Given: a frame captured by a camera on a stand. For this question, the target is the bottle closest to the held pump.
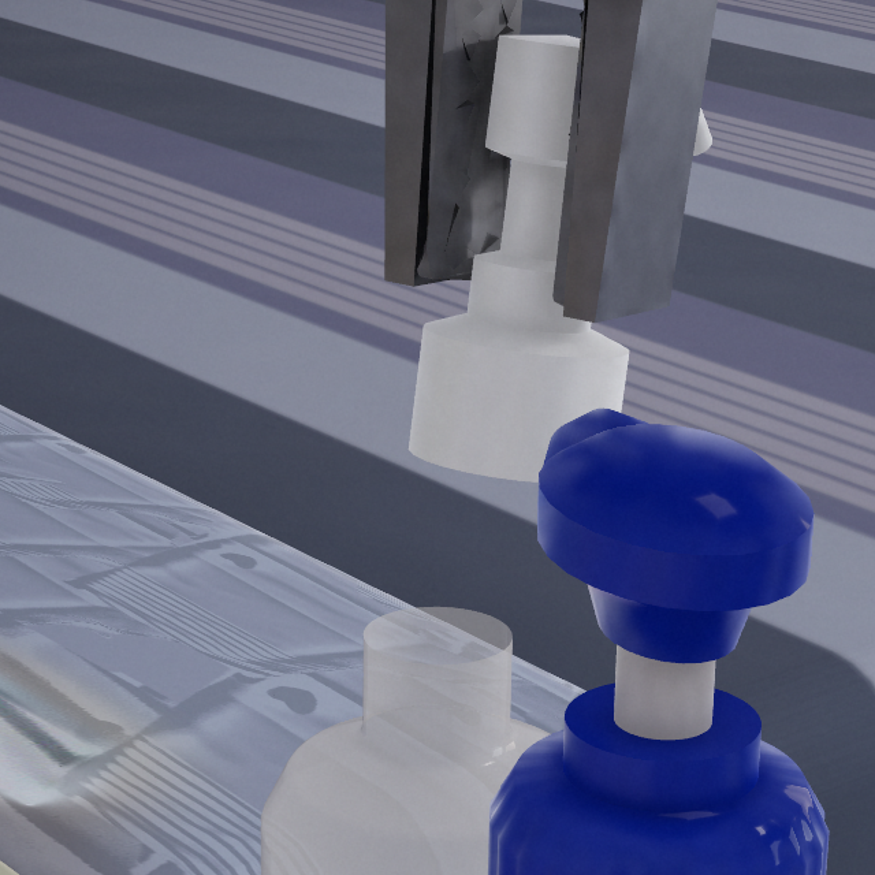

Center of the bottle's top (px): (436, 731)
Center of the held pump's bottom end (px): (510, 464)
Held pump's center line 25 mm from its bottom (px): (542, 259)
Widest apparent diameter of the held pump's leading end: 206 px
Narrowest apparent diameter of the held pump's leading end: 32 px
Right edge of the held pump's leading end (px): (612, 479)
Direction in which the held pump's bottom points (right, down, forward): [-0.15, 0.97, 0.20]
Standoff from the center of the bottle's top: 39.4 mm
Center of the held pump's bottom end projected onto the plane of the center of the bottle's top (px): (502, 758)
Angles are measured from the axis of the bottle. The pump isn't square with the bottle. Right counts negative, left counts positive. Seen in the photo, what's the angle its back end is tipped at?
-8°
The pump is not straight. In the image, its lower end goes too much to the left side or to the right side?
left
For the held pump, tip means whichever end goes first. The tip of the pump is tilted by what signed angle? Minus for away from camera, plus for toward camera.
+10°
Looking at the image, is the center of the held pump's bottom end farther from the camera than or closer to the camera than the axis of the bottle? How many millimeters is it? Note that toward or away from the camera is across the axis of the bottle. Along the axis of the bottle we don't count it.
7.6 mm closer
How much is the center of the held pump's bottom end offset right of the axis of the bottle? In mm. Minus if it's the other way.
8.5
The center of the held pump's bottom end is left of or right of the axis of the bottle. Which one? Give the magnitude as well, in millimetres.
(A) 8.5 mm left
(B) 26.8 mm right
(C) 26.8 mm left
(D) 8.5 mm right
D
